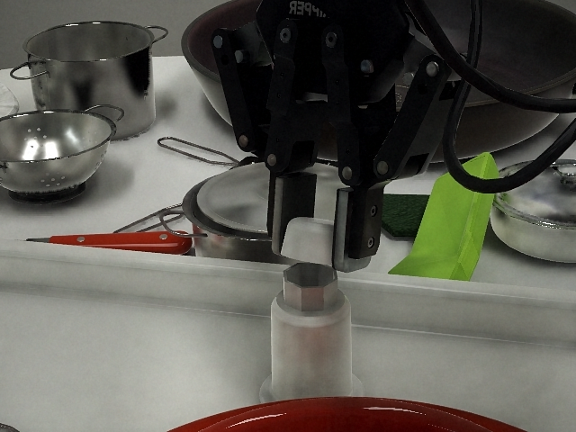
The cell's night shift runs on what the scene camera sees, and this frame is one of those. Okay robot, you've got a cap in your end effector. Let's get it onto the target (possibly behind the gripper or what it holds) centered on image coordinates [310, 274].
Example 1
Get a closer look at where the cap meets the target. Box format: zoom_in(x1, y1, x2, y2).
zoom_in(270, 210, 380, 320)
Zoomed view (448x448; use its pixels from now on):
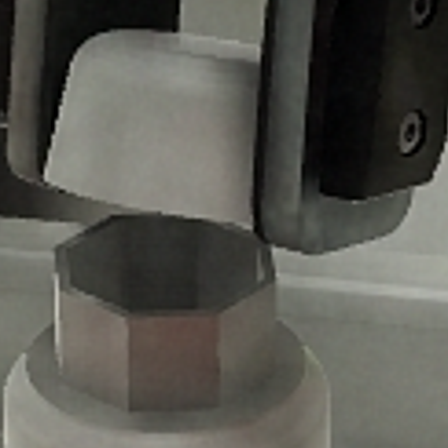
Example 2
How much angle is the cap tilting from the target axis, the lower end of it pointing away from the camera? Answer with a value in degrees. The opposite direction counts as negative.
-20
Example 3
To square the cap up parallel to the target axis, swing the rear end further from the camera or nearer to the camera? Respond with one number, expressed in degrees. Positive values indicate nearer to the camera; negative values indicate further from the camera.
+20
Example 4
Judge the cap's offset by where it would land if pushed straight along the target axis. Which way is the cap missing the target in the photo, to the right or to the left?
It's missing it to the right.
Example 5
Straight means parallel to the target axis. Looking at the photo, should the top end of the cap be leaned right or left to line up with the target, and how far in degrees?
Left, 9°
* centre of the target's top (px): [164, 263]
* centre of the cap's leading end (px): [185, 197]
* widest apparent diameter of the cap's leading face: 287 px
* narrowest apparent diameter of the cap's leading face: 37 px
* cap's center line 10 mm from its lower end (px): [198, 110]
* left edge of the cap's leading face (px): [43, 176]
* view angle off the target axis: 61 degrees
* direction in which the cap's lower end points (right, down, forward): [-0.14, 0.98, 0.10]
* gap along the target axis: 10 mm
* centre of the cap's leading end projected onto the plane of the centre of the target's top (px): [186, 272]
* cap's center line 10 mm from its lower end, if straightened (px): [184, 118]
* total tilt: 22 degrees
